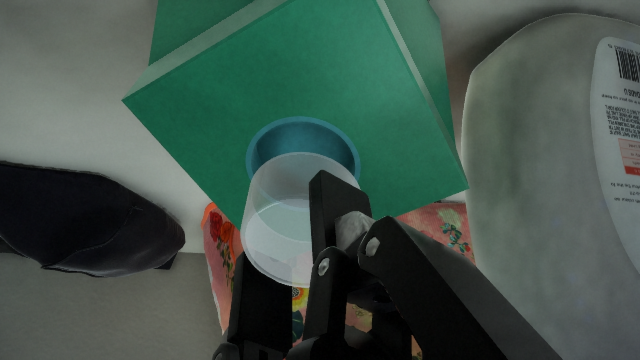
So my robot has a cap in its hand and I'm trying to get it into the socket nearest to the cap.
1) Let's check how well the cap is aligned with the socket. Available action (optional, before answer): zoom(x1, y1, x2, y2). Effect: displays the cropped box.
zoom(190, 50, 400, 260)
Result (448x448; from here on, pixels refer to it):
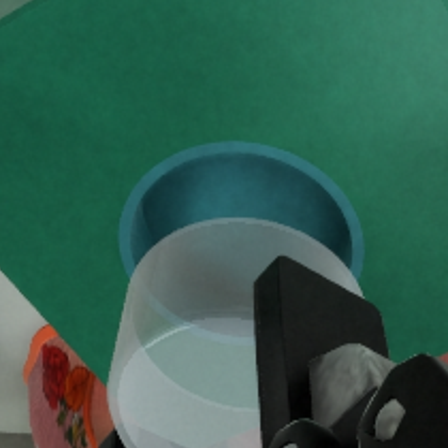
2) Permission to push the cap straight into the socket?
Not yet. Shift the cap 2.6 mm left and 4.6 mm to the far side. Then push it straight in.
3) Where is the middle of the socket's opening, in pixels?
(241, 250)
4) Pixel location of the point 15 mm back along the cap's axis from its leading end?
(239, 373)
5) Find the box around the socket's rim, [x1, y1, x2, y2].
[130, 152, 352, 336]
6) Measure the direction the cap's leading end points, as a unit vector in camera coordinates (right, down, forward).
[0.06, -0.58, 0.81]
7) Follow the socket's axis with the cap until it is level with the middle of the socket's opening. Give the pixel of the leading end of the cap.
(255, 234)
